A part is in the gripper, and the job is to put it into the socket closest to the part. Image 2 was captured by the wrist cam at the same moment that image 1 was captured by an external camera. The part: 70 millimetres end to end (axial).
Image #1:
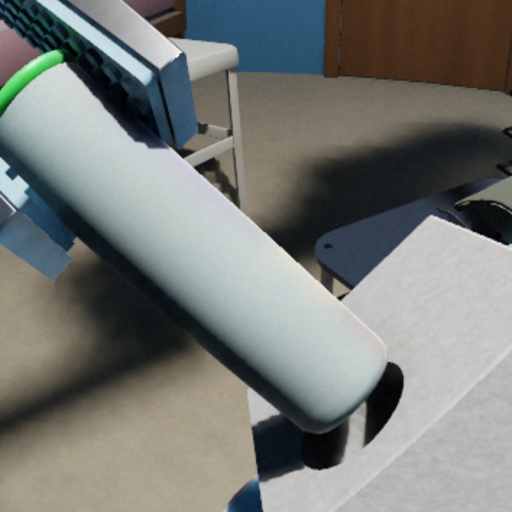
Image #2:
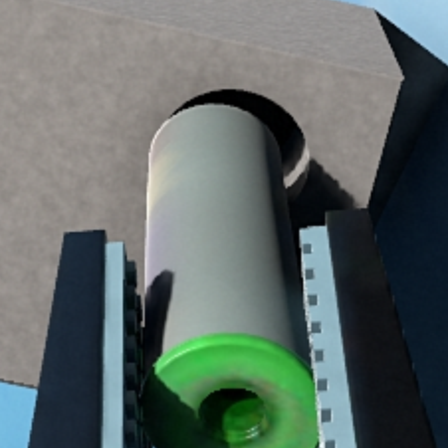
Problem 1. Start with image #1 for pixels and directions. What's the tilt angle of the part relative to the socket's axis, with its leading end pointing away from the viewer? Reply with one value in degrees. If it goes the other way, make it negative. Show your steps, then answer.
If it were straight, the part would be seen about 63° from end-on
It's seen about 71° from end-on
Its back end leans 71 - 63 = 8° away from the viewer, so its leading end points toward the viewer
Answer: -8

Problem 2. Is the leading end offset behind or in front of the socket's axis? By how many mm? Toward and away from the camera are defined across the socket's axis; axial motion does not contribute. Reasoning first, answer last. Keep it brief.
Image #1: leading end at [349, 391], socket at [350, 414]
Image #2: leading end at [215, 156], socket at [232, 159]
Let g be the gap along the axis, d the offset away from image #1's camera, and s the offset downward in image #1
s ≈ -2.7 mm
In image #1 it looks 2.5 mm out along the axis: 0.88 g + 0.48 d + 0.01 s = 2.5
In image #2 it looks -0.5 mm out along the axis: 0.28 g + 0.96 d + 0.06 s = -0.5
Solving: g = 3.6 mm, d = -1.4 mm
Answer: 1.4 mm in front
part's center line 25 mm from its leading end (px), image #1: [231, 287]
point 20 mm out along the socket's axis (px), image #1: [263, 336]
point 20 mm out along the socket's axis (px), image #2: [234, 200]
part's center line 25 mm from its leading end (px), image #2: [218, 235]
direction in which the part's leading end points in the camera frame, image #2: [-0.02, -0.51, 0.86]
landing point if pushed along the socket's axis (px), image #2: [215, 149]
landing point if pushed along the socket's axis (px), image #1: [364, 405]

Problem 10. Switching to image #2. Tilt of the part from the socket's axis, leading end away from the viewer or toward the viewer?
toward

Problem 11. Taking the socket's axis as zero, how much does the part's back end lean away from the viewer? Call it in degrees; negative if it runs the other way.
+8

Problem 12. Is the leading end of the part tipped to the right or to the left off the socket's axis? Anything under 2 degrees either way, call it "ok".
ok

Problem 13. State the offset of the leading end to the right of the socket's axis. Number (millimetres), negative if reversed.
-2.6

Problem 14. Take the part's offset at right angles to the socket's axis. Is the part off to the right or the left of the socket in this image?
The left
